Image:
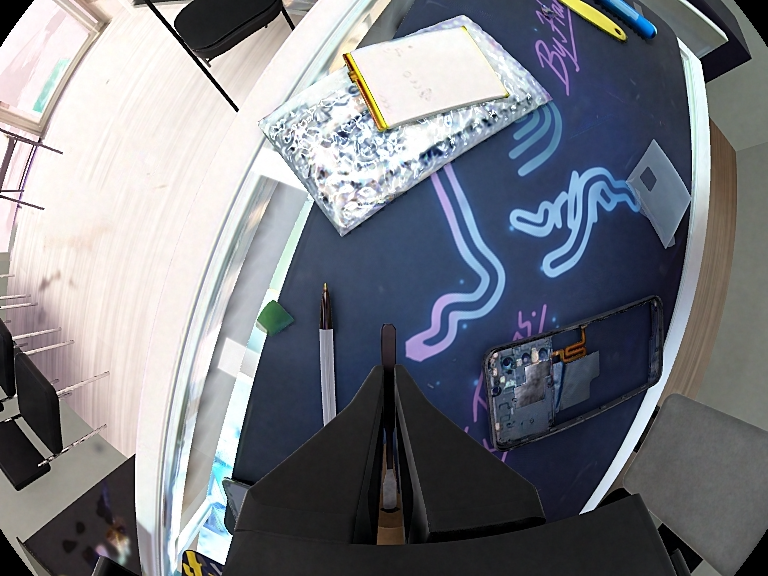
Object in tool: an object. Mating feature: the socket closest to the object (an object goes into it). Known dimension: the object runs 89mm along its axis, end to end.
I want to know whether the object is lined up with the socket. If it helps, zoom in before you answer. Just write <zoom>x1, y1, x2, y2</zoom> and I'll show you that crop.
<zoom>360, 450, 460, 550</zoom>
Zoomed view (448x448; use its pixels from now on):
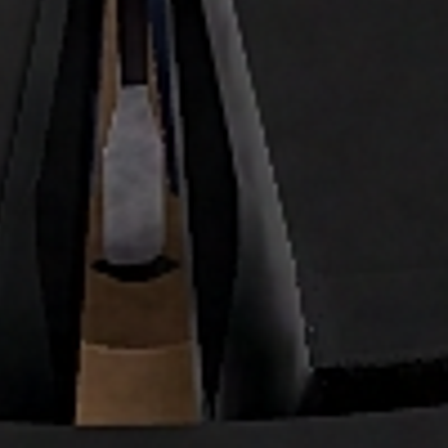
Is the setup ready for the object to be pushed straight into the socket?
Yes. It's lined up and straight, so guide it straight in.
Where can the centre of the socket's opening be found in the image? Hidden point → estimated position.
(134, 265)
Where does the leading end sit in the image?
(134, 263)
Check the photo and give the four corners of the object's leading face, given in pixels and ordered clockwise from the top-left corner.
(105, 266), (161, 257), (162, 260), (106, 268)
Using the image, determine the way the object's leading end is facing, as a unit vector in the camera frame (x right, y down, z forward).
[0.01, 1.00, 0.06]
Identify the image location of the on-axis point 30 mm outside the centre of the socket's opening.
(136, 44)
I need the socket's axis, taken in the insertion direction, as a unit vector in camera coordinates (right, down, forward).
[0.01, 1.00, 0.05]
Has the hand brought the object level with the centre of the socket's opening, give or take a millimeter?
Yes
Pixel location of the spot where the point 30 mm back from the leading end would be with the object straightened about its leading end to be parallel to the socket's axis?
(135, 42)
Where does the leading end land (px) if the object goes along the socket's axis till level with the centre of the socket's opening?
(134, 264)
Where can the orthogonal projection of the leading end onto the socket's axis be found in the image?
(134, 264)
